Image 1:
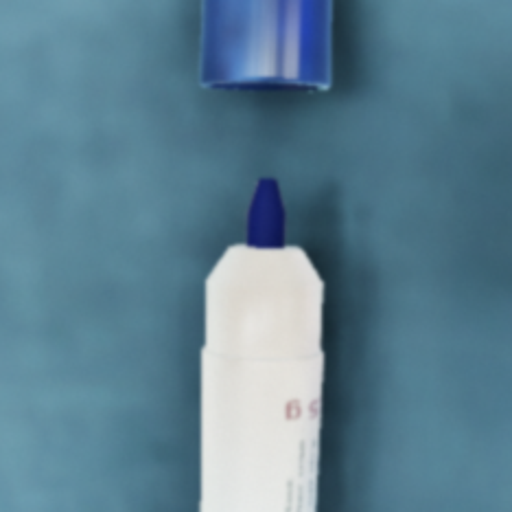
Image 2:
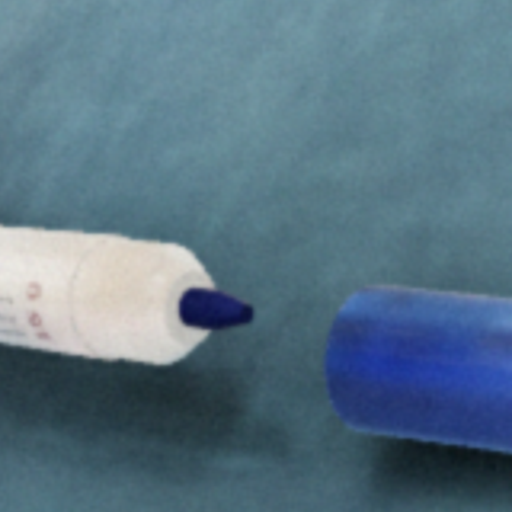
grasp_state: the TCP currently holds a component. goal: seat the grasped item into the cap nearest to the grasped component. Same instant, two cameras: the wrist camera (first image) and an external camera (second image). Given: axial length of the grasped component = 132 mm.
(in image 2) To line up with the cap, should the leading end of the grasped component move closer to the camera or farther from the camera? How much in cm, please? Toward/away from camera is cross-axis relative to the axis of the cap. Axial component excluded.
farther, 0.67 cm

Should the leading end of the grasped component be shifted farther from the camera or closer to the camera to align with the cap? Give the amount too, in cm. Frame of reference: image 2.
farther, 0.67 cm

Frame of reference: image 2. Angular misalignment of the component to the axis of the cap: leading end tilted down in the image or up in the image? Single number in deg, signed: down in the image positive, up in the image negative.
1

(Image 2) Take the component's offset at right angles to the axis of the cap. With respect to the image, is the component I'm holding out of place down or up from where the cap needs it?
up

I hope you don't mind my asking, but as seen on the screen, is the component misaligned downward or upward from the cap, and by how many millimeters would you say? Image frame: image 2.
Upward, 3.1 mm

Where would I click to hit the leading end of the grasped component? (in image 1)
[267, 178]

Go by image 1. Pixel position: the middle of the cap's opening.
[265, 86]

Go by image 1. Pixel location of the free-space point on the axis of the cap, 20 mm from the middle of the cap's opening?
[261, 247]

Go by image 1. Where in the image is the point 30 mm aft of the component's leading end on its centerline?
[260, 430]

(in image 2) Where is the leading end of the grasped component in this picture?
[247, 313]

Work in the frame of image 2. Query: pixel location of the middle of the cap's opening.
[369, 358]

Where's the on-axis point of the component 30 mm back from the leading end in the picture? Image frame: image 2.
[59, 291]

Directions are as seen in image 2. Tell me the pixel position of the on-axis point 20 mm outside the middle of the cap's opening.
[227, 340]

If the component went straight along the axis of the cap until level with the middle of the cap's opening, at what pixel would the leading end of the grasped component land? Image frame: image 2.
[331, 322]

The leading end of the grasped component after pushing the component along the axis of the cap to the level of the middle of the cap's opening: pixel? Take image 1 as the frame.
[269, 81]
